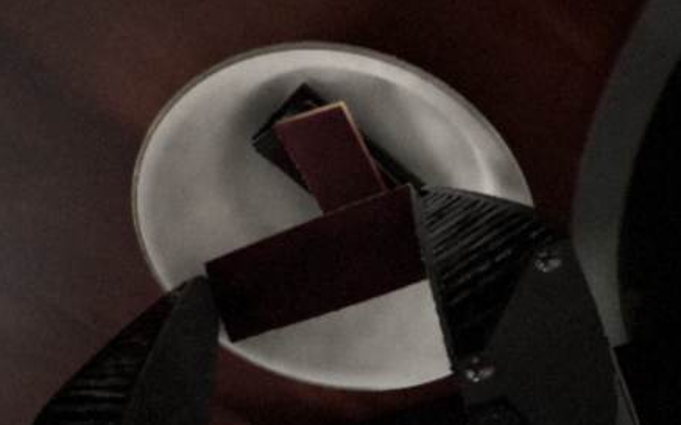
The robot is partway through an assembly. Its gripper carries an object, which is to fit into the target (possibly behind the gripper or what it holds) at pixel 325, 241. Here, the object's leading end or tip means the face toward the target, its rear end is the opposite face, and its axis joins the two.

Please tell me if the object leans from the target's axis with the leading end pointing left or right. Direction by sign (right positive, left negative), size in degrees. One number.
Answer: +9
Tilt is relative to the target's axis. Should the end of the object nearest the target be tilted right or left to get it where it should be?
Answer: left
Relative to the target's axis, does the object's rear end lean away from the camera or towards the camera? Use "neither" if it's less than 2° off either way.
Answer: Towards
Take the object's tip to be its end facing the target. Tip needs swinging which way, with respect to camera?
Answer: Toward the camera.
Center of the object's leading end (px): (320,266)
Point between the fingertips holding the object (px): (311,234)
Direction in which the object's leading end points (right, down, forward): [0.19, -0.06, 0.98]
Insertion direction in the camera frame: [0.19, -0.52, 0.83]
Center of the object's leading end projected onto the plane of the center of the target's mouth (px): (329,243)
